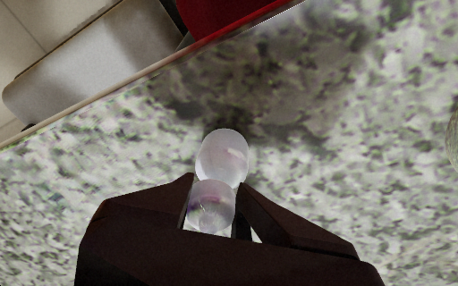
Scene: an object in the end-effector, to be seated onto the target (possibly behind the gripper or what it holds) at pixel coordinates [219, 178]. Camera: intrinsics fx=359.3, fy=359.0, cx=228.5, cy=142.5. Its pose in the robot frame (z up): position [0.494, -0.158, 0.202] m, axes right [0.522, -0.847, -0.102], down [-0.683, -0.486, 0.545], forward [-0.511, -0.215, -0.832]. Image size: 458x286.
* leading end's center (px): (211, 196)
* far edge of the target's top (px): (216, 190)
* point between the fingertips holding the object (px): (213, 189)
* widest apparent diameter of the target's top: 32 px
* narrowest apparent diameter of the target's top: 24 px
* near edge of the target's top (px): (222, 166)
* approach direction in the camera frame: [0.10, -0.55, 0.83]
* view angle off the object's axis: 43°
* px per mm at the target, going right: 1.9
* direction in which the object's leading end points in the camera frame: [0.02, -0.57, 0.82]
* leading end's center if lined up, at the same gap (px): (213, 207)
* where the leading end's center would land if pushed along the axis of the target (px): (217, 167)

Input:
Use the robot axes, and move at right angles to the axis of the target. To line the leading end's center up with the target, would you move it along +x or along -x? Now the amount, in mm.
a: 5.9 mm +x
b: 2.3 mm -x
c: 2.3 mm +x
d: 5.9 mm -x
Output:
d

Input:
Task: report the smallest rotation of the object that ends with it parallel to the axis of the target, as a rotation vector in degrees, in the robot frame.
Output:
[-4, -1, 0]

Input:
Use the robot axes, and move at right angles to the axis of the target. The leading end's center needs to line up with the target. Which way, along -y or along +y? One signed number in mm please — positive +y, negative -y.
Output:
-4.4

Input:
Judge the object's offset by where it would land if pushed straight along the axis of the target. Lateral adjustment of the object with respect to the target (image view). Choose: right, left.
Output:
Right

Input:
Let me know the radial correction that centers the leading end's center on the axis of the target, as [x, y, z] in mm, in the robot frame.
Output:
[-5.9, -4.4, 0.0]

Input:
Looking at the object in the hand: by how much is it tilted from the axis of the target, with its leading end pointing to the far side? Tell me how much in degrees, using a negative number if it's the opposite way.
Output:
0

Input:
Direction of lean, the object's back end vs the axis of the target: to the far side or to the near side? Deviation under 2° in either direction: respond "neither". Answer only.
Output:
neither

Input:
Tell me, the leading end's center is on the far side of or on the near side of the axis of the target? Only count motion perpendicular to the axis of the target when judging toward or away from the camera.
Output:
near side

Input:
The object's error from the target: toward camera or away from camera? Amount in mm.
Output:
Toward camera, 7.1 mm.
